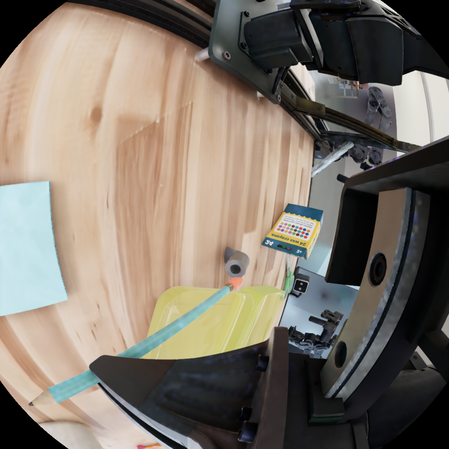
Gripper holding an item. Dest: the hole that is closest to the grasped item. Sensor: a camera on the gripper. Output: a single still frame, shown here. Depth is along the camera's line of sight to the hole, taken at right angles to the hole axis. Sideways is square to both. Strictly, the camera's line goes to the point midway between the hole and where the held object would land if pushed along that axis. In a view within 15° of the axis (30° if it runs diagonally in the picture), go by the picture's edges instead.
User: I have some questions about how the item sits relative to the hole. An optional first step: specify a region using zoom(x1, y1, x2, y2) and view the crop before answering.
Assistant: zoom(200, 220, 300, 320)
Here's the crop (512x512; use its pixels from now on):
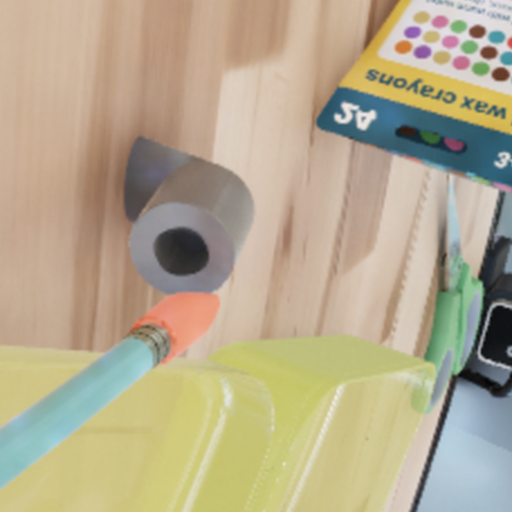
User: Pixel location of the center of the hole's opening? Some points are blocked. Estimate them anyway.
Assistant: (181, 251)
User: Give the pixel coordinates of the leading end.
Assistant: (201, 302)
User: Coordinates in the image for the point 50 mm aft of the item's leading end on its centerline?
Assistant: (81, 396)
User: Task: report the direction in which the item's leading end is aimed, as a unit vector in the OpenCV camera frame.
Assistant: [0.45, -0.05, 0.89]
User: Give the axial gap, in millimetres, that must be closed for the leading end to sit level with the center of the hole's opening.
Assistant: 6.3 mm
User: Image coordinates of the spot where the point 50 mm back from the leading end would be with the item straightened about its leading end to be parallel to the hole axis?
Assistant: (127, 451)
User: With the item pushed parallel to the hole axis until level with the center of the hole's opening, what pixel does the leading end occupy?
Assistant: (208, 288)
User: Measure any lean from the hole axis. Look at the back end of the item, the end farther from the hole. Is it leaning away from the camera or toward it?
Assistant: Toward it
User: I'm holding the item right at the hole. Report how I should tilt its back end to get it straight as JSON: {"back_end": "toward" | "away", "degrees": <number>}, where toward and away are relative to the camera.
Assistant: {"back_end": "away", "degrees": 6}
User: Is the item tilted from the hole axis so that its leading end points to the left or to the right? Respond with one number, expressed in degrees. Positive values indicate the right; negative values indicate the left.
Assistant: 13
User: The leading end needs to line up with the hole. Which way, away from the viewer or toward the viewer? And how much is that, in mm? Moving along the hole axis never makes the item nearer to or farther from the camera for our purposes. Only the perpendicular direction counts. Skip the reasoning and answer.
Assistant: Toward, 5.0 mm
